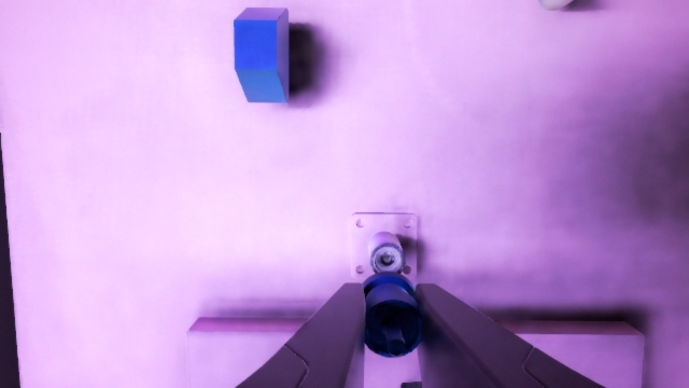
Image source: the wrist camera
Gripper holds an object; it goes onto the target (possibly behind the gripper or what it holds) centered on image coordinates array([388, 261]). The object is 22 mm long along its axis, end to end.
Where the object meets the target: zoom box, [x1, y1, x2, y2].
[320, 218, 490, 388]
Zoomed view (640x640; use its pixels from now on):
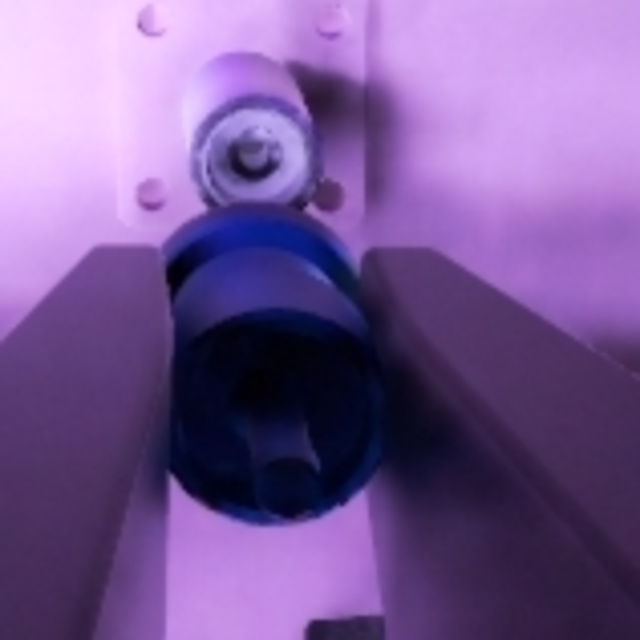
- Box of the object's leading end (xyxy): [138, 197, 365, 408]
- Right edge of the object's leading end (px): (362, 279)
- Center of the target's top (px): (257, 163)

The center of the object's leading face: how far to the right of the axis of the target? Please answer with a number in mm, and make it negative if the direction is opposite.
-2.3

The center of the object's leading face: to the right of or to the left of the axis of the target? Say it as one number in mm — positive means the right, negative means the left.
-2.3
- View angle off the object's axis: 25°
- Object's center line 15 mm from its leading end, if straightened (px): (270, 398)

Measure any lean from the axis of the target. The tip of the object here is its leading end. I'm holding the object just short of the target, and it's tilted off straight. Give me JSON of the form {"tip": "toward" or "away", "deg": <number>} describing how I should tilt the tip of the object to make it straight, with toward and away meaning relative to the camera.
{"tip": "away", "deg": 6}

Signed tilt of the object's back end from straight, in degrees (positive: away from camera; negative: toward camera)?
+6°

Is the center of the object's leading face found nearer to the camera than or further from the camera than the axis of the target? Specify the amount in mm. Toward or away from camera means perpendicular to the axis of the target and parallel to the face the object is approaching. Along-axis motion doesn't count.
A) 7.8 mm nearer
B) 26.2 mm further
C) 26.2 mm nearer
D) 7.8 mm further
D

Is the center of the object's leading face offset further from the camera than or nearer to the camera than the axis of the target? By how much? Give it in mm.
Further, 7.8 mm
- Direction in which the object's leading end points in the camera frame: [0.00, -0.21, 0.98]
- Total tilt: 6°
